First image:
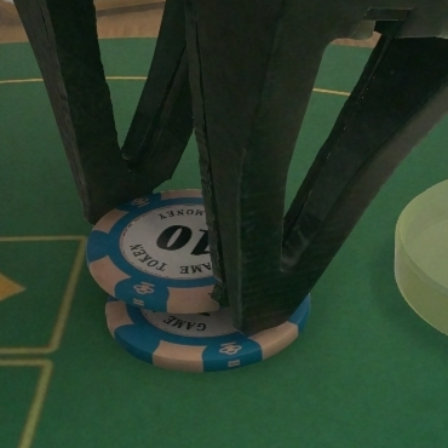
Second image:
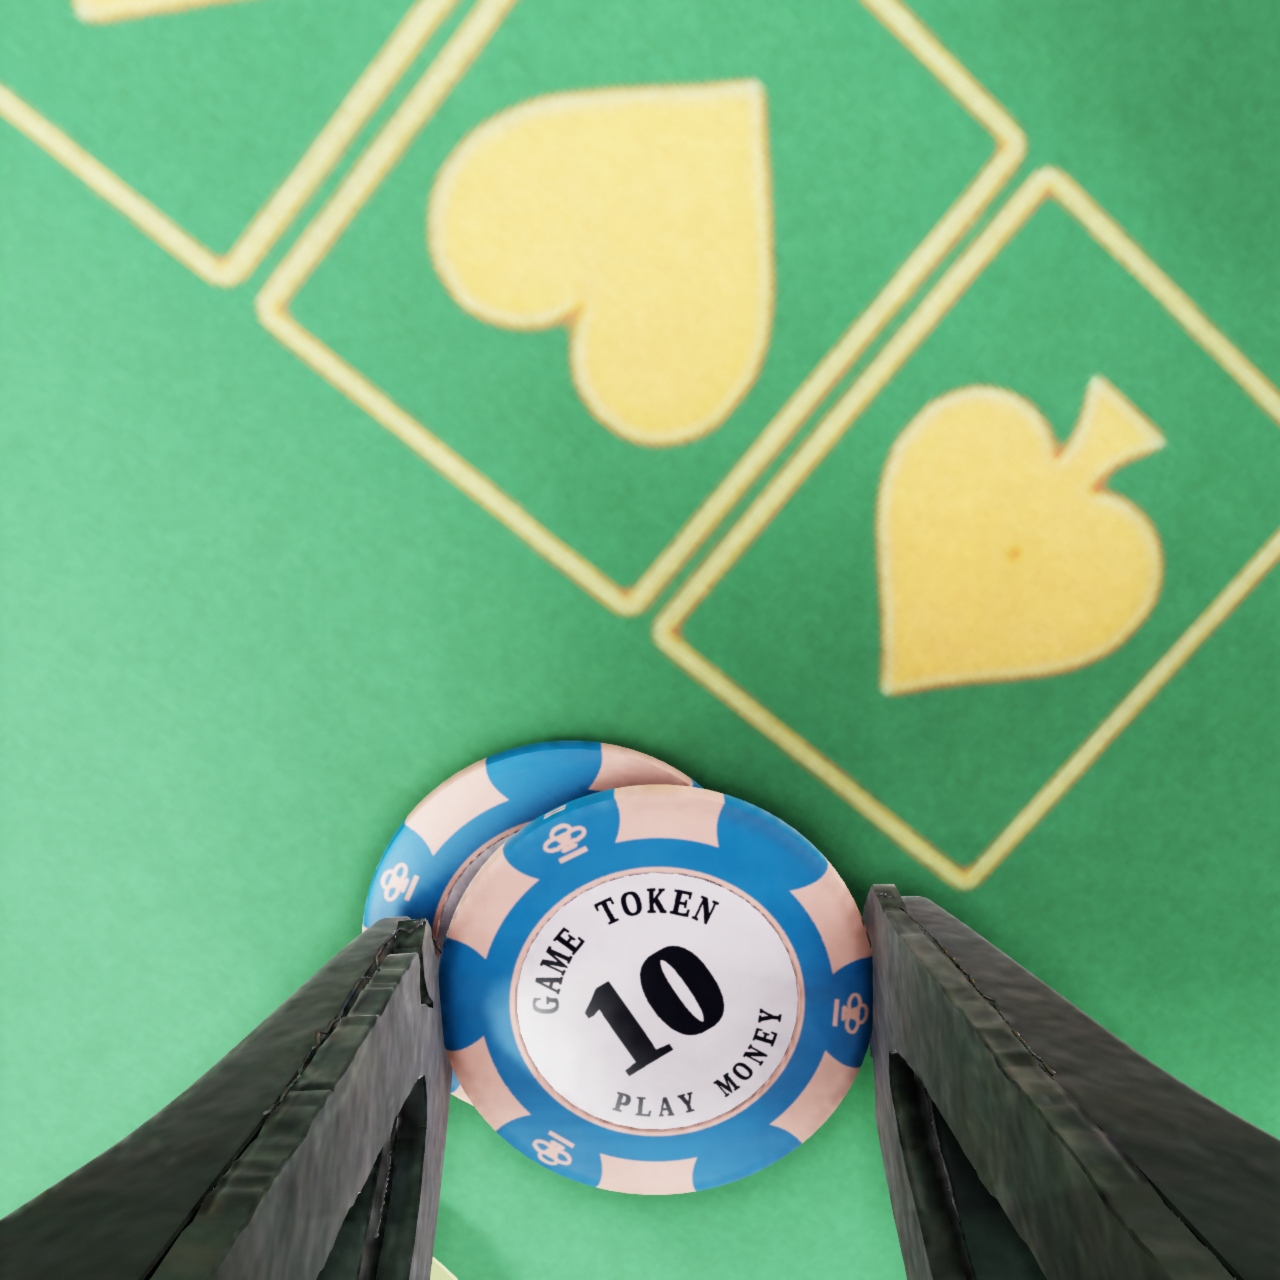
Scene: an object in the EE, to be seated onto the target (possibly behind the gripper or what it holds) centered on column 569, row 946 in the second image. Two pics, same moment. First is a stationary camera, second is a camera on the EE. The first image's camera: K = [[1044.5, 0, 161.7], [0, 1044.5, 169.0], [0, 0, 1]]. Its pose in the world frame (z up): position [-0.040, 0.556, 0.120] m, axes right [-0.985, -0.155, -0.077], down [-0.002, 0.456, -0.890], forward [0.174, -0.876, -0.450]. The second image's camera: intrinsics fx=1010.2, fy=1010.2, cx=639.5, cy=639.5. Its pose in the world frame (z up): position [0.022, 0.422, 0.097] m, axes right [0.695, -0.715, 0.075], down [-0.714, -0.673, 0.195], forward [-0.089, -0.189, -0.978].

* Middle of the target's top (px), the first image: (207, 295)
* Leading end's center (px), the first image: (186, 253)
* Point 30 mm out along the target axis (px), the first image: (197, 157)
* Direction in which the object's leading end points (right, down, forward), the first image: [0.04, 0.86, 0.50]
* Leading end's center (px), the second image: (656, 985)
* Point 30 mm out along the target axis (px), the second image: (571, 1163)
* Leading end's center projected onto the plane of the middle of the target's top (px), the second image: (651, 957)
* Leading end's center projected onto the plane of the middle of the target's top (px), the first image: (188, 275)
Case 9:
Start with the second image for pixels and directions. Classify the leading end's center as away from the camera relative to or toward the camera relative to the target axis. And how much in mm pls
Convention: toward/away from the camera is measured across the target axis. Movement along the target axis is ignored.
Away, 2.1 mm
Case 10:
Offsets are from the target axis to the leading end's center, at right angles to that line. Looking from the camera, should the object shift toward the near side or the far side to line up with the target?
Near side
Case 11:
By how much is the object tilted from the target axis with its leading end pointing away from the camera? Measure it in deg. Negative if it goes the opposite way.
1
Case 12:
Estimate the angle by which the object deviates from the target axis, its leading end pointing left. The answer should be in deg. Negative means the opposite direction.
-4
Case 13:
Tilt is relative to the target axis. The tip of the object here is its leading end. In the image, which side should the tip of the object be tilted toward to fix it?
Left
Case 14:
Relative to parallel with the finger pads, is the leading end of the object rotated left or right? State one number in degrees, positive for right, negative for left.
0
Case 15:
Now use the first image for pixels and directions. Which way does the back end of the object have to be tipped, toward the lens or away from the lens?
Away from the lens
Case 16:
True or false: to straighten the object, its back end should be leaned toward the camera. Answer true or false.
false
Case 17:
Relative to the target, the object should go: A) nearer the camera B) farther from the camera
A
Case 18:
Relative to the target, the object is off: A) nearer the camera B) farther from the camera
B
